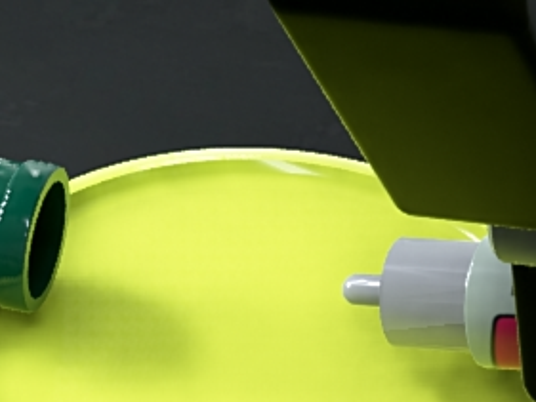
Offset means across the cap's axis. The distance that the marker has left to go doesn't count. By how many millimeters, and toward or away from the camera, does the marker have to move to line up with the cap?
4 mm toward the camera.
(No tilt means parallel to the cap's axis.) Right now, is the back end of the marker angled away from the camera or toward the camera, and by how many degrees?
Toward the camera, 11.9 degrees
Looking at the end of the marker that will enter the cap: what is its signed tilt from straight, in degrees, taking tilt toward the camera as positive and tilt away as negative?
-11.9°
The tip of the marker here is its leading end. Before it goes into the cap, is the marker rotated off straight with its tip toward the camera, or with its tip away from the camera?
It's rotated with its tip away from the camera.
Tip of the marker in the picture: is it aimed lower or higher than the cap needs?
lower
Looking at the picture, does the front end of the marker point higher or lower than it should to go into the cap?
lower
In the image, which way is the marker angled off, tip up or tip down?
Tip down
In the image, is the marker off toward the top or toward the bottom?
Top
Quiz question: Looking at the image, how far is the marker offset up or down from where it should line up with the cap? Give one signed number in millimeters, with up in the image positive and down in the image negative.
+1 mm
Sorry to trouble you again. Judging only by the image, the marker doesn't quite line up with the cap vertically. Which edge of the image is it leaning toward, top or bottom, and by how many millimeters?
Top, 1 mm
